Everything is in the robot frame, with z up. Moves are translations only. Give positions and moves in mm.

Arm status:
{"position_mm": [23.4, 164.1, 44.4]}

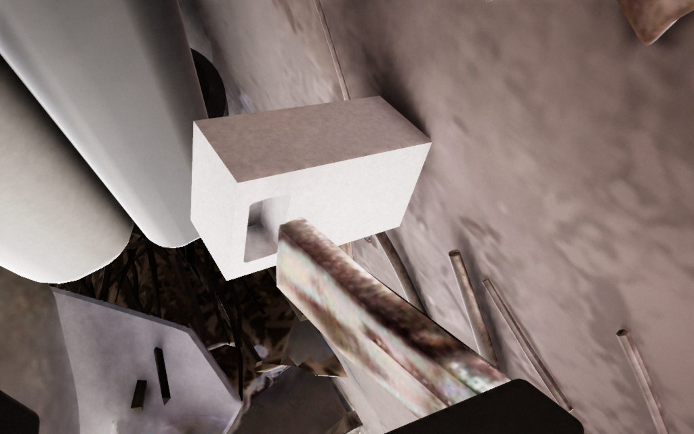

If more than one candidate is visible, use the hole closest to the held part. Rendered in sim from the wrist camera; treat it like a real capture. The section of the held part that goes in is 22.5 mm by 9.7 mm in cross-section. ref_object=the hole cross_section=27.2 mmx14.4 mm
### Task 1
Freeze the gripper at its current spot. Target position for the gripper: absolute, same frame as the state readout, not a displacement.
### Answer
[23.4, 164.1, 44.4]
